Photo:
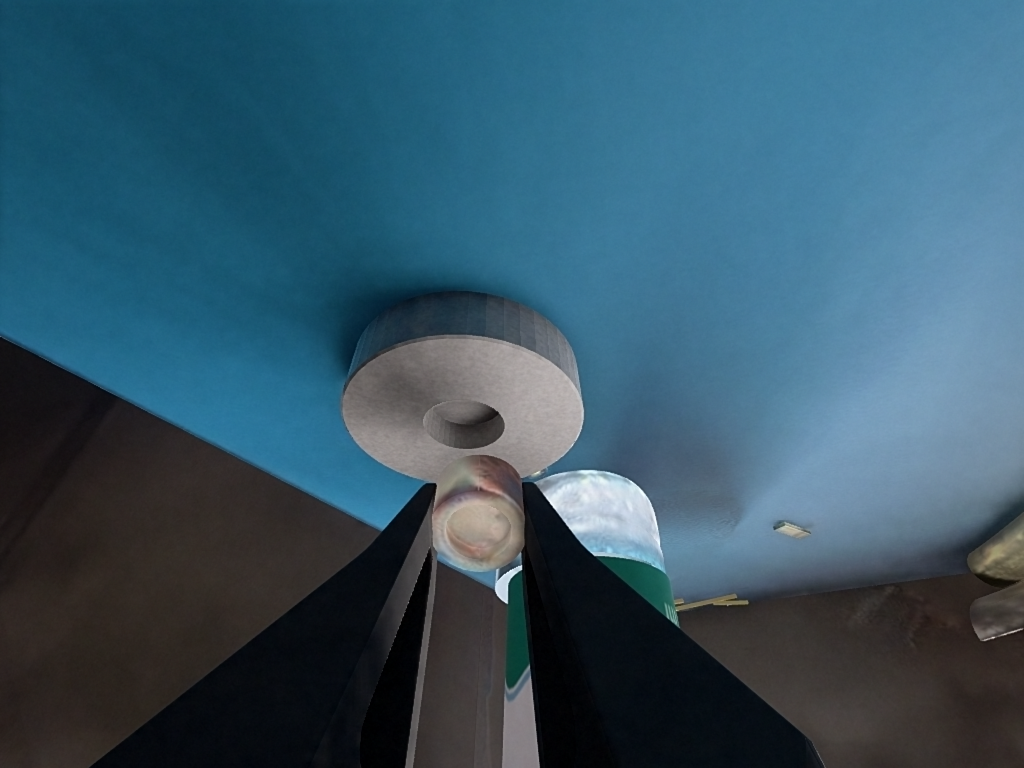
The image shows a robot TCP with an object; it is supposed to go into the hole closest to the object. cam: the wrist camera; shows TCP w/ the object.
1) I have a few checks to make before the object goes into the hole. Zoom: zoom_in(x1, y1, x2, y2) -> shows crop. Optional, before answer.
zoom_in(370, 380, 600, 610)
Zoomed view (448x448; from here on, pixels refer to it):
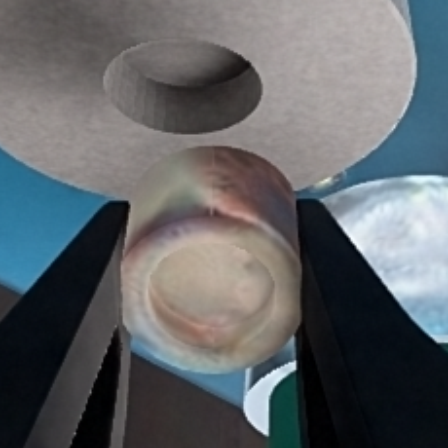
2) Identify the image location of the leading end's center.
(213, 215)
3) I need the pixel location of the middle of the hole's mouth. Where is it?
(183, 89)
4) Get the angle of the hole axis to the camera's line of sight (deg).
53
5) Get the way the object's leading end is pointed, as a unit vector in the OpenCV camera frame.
[-0.03, -0.41, 0.91]
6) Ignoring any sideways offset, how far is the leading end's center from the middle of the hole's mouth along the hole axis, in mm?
19.8 mm
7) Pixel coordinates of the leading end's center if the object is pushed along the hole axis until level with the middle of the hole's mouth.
(218, 92)
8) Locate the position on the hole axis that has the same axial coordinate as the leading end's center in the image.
(174, 212)
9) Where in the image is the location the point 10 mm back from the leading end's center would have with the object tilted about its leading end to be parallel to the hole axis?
(211, 288)
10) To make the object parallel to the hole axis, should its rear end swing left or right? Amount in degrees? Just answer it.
1° right
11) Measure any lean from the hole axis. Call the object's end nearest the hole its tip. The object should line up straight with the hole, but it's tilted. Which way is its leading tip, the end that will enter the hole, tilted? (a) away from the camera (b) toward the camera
a
